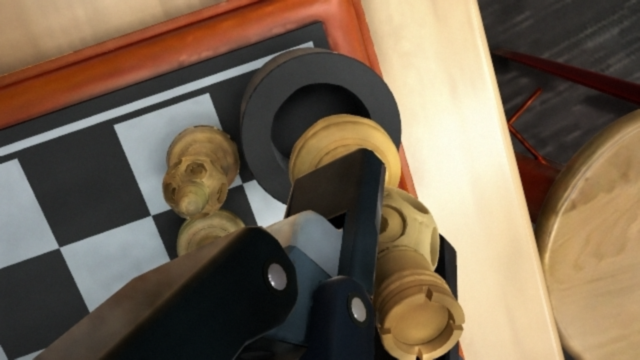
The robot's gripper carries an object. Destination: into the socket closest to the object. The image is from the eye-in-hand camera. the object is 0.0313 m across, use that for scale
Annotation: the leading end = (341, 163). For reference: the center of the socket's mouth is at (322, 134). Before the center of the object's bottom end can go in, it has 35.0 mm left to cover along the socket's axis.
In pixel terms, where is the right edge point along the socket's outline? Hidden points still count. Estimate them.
(373, 133)
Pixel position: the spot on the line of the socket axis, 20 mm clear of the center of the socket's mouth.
(330, 145)
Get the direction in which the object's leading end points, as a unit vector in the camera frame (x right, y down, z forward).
[-0.17, -0.41, 0.90]
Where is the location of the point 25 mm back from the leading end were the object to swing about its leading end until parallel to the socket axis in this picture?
(357, 185)
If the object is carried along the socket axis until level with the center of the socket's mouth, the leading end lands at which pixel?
(325, 141)
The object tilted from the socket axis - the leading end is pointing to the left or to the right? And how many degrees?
3° left
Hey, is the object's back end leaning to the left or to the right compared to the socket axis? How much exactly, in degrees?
3° right
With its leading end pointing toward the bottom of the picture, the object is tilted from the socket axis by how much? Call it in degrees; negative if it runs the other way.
-10
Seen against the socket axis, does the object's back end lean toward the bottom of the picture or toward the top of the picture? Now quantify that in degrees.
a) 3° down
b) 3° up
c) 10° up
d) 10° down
d
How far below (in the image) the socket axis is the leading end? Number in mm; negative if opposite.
+2.4
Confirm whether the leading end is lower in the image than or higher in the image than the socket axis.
lower
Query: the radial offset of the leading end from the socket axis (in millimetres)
2.7
